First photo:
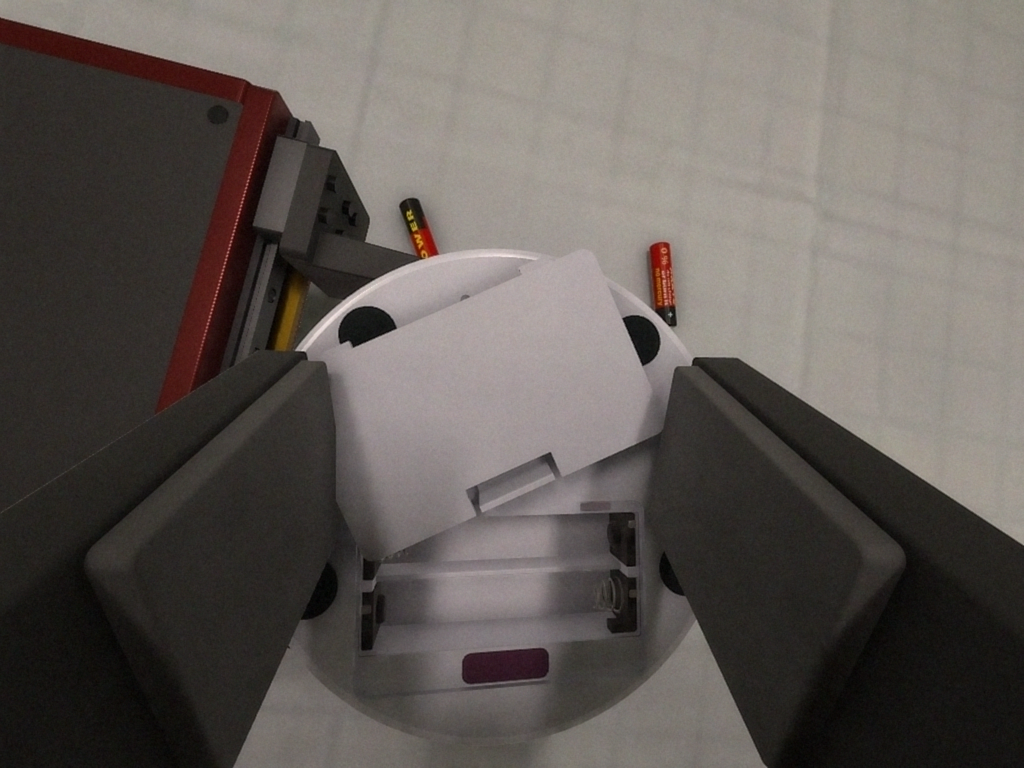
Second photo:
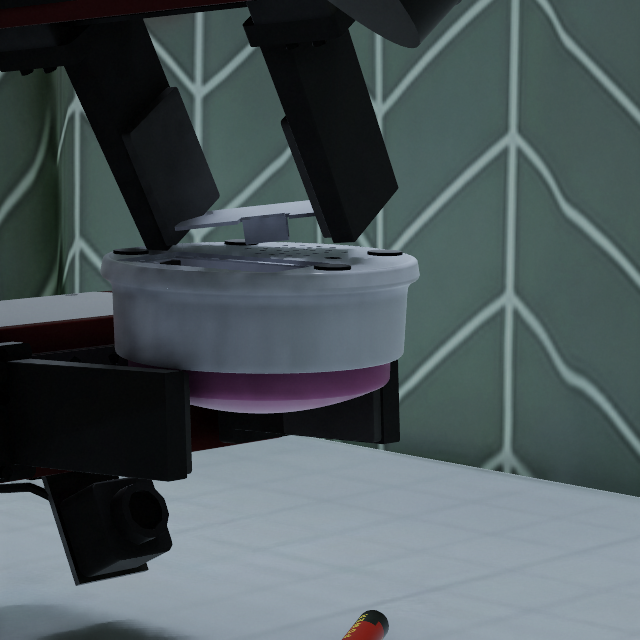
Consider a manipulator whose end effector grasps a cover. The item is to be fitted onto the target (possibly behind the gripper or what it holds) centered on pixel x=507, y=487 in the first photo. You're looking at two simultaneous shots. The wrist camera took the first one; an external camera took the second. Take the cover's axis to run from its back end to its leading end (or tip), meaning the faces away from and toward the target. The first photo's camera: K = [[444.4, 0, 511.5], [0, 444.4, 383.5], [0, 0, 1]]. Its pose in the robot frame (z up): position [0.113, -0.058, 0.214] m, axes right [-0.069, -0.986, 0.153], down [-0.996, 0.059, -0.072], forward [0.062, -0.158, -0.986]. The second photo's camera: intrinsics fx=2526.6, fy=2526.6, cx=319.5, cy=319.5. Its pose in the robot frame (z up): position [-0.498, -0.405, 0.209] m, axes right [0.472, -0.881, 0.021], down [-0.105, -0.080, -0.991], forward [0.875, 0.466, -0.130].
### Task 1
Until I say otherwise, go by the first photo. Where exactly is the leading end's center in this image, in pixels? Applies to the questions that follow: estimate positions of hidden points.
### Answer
(509, 468)

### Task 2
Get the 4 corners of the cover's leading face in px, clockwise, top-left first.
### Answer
(473, 476), (539, 446), (545, 460), (479, 489)

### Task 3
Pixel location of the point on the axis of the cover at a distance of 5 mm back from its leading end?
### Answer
(510, 475)

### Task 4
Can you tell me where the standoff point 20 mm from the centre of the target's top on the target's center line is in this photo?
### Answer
(530, 511)

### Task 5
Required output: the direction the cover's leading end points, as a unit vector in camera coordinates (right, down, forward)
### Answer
[-0.05, -0.03, 1.00]

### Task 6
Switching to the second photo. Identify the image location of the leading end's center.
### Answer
(267, 242)

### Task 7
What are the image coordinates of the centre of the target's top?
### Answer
(260, 256)

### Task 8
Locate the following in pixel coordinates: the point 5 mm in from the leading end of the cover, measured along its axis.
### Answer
(265, 224)

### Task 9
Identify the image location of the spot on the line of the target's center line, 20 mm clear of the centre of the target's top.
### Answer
(262, 183)

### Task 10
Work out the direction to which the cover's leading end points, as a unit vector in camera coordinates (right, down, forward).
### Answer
[0.12, 0.98, 0.16]

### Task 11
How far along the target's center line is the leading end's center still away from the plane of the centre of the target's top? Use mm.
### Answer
3.6 mm

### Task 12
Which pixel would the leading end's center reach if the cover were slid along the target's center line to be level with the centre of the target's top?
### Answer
(267, 255)

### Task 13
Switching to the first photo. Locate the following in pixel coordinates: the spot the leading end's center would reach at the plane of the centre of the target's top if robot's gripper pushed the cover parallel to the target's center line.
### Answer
(506, 466)

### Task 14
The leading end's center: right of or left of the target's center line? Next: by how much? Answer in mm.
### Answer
0.2 mm left

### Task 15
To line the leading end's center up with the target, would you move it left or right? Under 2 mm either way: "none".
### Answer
none

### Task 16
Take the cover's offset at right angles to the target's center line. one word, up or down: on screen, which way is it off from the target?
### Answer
up

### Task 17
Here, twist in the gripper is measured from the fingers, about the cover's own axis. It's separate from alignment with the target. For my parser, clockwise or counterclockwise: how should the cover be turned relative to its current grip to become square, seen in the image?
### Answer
clockwise

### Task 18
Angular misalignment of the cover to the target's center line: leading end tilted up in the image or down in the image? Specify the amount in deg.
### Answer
6° up

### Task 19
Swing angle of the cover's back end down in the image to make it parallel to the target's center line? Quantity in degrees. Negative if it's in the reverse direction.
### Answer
-6

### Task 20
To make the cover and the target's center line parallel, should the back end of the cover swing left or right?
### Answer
Right
